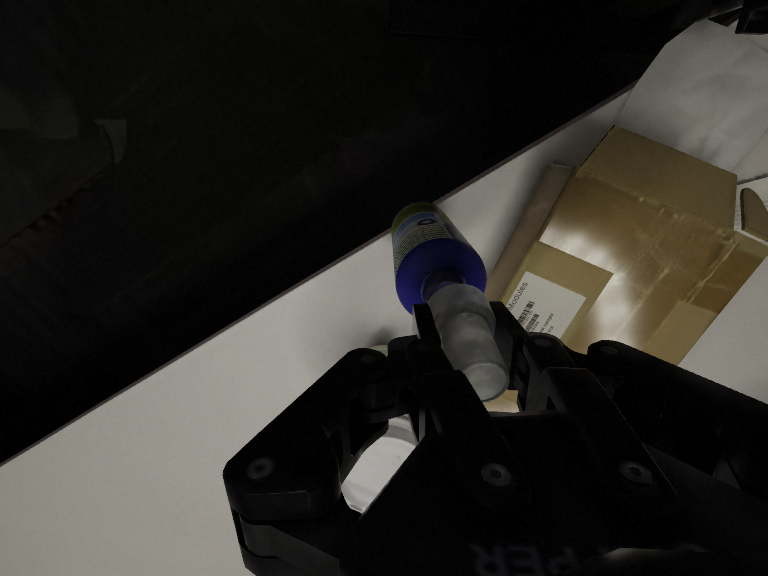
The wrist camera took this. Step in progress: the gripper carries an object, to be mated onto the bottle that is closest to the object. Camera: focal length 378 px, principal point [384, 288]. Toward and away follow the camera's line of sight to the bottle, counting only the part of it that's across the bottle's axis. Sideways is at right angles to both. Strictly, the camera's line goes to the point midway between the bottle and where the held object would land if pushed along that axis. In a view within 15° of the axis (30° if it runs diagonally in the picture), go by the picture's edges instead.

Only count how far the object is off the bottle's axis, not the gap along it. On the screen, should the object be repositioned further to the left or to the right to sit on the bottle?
It should be repositioned further to the left.
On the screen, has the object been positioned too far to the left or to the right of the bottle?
It has been positioned too far to the right.
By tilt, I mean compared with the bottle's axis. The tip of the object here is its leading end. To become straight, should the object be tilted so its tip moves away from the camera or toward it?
It should be tilted so its tip moves away from the camera.
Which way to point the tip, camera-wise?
Away from the camera.
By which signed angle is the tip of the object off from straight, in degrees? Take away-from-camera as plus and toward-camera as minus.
-6°
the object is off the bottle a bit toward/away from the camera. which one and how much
toward, 2.7 mm
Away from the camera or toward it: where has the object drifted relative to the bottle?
Toward it
